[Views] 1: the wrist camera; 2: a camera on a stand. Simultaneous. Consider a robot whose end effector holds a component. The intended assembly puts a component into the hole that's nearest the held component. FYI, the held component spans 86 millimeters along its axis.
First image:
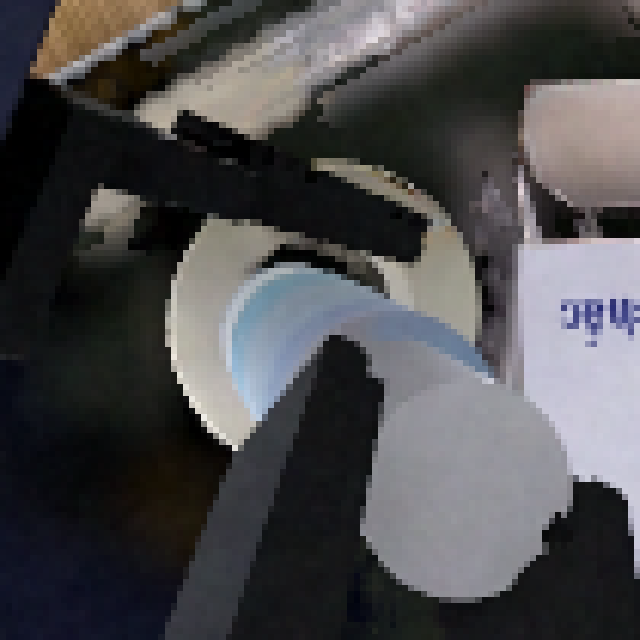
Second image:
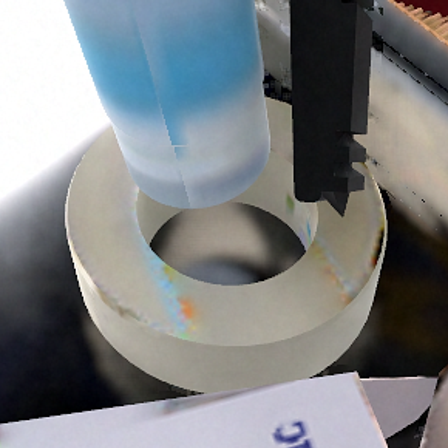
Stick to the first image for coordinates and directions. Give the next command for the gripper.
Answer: Tilt the component's rear end 7° toward the top of the picture, pivoting on its leading end. Shift the component 6 mm to the right and 3 mm toward the top of the picture. Then slide it straight in.
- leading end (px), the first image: (292, 336)
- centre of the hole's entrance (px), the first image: (327, 317)
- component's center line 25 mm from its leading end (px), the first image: (321, 363)
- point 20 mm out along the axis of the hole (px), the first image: (350, 316)
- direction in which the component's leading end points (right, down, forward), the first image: [-0.14, -0.12, 0.98]
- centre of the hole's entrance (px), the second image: (227, 209)
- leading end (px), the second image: (198, 148)
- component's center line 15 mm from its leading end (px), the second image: (181, 79)
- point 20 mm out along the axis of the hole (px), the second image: (226, 119)
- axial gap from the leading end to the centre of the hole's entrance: 7 mm
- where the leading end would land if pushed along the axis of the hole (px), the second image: (200, 179)
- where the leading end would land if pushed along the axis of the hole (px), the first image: (285, 336)

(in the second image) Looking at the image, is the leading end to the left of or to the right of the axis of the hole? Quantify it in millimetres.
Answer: 4 mm left

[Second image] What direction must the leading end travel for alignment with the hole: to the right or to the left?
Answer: right
